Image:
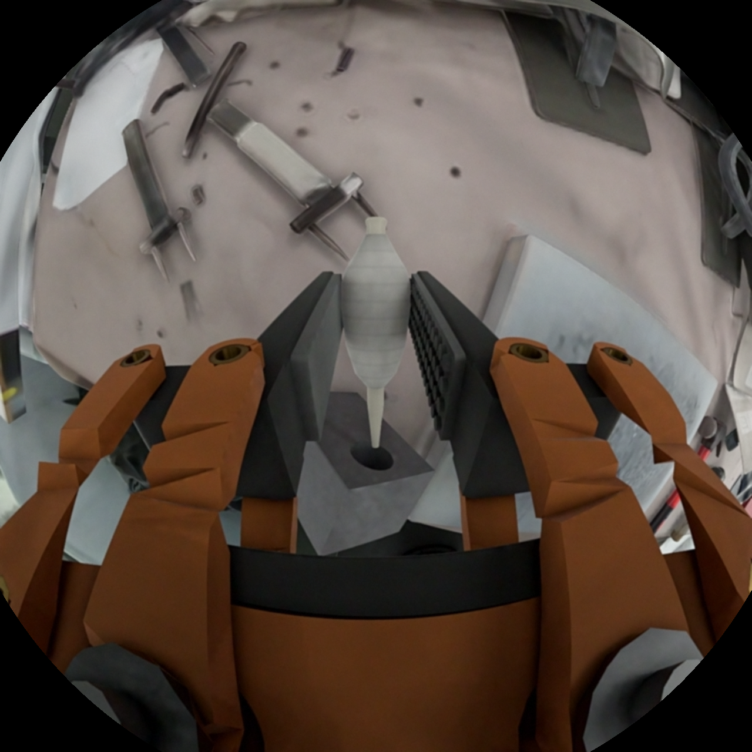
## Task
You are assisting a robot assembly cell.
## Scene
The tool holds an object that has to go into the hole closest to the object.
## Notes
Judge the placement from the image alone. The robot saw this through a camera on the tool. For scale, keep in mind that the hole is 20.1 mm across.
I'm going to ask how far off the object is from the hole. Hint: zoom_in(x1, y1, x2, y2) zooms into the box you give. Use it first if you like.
zoom_in(310, 290, 560, 540)
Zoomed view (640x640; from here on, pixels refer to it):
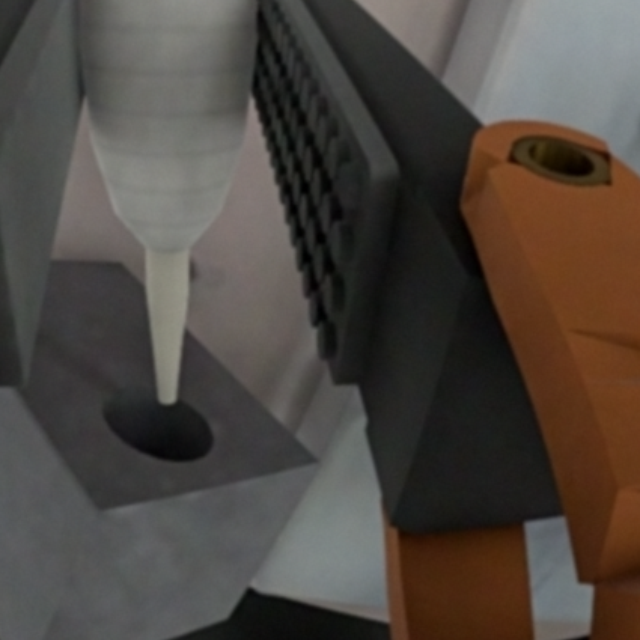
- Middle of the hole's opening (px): (158, 422)
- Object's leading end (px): (167, 399)
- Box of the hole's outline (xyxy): [102, 386, 213, 462]
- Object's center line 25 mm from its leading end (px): (167, 262)
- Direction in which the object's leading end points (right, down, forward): [0.00, 0.93, 0.36]
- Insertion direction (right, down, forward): [-0.34, 0.88, 0.33]
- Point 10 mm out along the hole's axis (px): (179, 375)
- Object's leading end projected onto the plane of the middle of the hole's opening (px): (158, 419)
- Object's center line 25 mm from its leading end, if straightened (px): (222, 270)

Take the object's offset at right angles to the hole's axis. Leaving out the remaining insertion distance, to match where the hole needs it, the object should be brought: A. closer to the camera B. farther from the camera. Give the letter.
A

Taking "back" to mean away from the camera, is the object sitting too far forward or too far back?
too far back

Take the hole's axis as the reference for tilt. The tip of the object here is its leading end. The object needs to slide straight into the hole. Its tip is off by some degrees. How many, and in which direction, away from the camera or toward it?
5.2 degrees, away from the camera.

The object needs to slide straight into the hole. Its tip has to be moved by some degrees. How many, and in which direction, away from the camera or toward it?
5.2 degrees, toward the camera.

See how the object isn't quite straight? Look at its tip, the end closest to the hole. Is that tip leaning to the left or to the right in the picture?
Right

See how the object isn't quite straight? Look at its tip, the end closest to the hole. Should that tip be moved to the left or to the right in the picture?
Left
